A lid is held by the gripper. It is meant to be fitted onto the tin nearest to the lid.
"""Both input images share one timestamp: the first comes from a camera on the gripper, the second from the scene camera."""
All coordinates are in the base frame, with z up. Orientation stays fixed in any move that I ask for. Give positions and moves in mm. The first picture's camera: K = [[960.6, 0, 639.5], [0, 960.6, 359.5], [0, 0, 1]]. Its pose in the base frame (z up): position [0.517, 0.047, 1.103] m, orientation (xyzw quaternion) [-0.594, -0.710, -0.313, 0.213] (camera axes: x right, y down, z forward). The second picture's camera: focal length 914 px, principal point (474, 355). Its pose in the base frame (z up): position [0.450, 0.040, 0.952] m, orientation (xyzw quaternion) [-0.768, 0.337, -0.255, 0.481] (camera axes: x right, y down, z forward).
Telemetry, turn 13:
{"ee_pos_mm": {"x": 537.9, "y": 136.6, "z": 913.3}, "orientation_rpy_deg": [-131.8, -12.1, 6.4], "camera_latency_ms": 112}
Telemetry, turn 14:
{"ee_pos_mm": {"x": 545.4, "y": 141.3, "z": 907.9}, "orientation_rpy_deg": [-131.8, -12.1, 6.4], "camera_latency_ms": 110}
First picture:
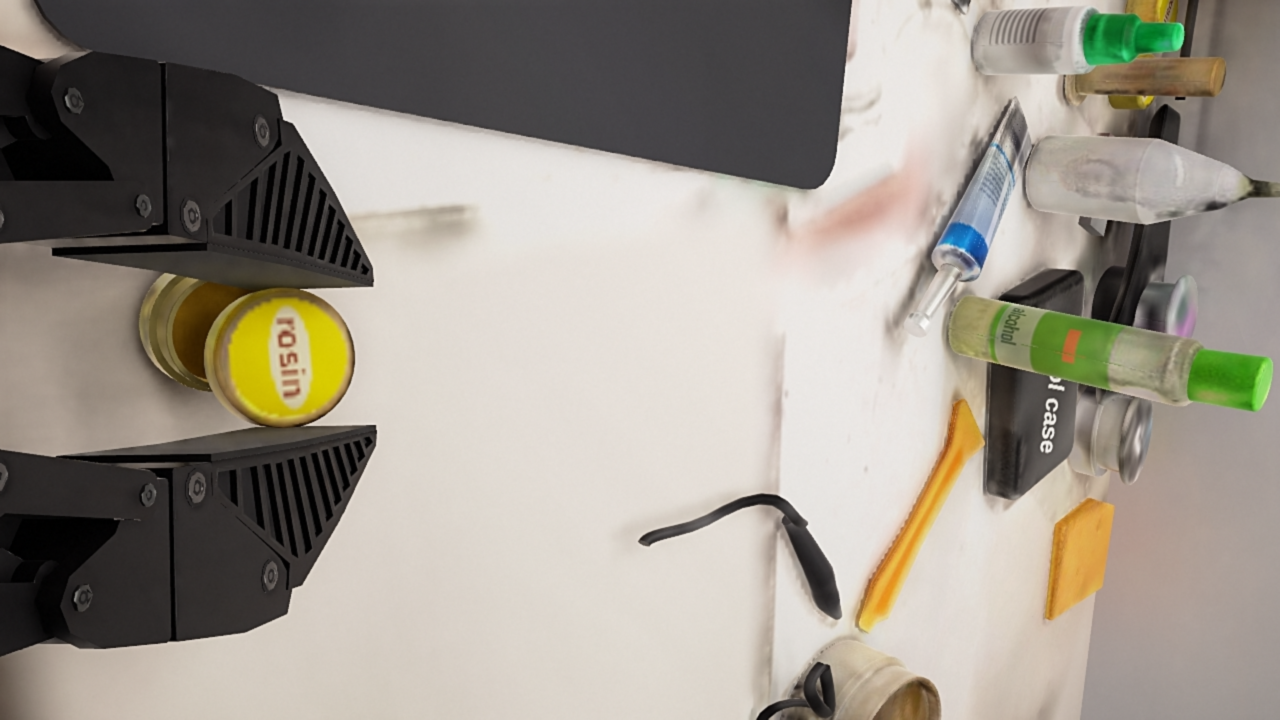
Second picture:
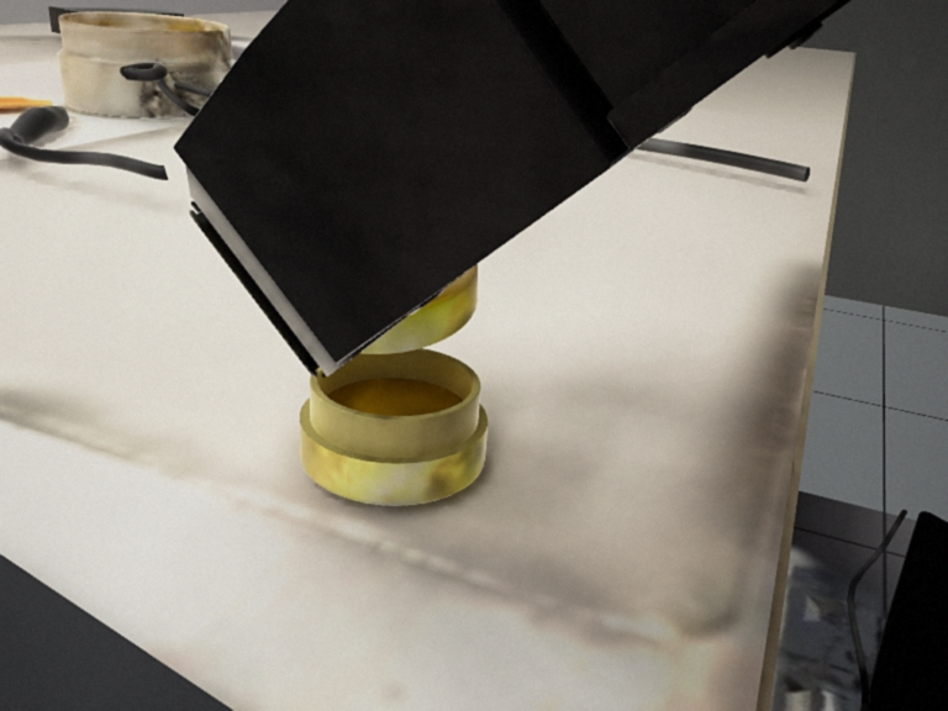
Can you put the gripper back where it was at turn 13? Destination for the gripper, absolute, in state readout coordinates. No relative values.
{"x": 537.9, "y": 136.6, "z": 913.3}
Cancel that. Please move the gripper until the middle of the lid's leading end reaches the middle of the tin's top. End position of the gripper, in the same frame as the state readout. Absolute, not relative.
{"x": 542.2, "y": 134.8, "z": 897.1}
